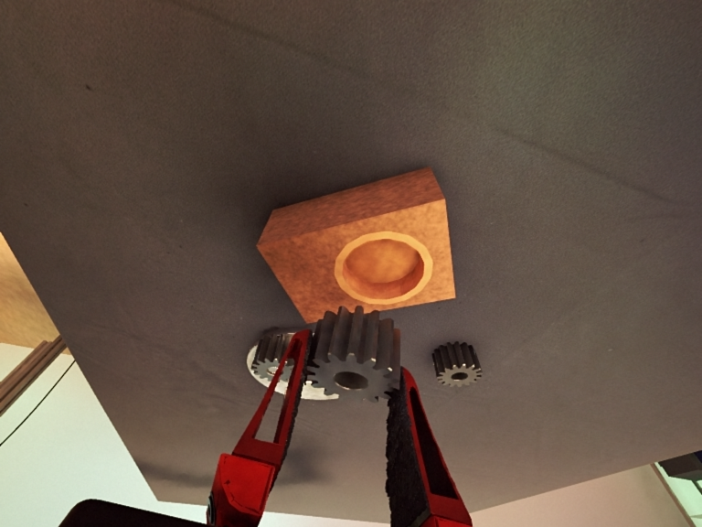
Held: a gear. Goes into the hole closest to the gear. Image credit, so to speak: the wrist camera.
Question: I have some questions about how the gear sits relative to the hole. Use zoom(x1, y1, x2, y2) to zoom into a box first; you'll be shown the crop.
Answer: zoom(220, 200, 450, 430)
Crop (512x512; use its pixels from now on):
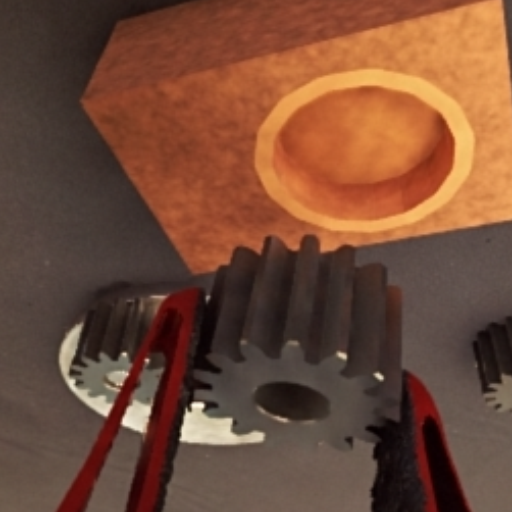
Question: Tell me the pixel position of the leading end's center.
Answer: x=307, y=296
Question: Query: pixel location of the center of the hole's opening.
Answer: x=362, y=159
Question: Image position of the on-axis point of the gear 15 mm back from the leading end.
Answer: x=298, y=355
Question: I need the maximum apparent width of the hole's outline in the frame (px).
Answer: 184 px
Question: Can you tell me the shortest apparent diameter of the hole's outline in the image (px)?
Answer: 135 px
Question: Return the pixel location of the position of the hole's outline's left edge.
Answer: x=271, y=162
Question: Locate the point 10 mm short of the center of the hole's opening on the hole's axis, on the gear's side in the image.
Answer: x=365, y=186
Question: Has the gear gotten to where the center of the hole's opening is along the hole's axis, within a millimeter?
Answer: No
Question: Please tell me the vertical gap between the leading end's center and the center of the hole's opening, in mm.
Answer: 37 mm
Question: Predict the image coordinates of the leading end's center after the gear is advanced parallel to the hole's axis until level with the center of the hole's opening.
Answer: x=309, y=180
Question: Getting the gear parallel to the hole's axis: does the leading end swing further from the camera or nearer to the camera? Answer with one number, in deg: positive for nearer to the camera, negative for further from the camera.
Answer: 1
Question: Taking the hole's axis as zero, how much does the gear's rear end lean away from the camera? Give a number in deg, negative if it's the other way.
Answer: -1
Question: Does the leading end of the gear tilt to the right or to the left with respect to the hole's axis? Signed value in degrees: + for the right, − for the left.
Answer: 7
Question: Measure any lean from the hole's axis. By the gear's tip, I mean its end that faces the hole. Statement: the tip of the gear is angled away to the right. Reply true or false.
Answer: true
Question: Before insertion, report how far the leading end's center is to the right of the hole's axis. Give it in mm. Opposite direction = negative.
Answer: -14
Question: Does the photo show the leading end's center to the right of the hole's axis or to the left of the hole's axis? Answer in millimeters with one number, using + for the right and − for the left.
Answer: -14
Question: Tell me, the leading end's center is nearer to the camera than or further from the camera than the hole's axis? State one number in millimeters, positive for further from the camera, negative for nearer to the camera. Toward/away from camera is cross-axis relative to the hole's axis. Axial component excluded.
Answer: 7
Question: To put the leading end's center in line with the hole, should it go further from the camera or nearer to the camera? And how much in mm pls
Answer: Nearer, 7 mm
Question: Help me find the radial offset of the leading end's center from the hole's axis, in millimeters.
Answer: 16 mm
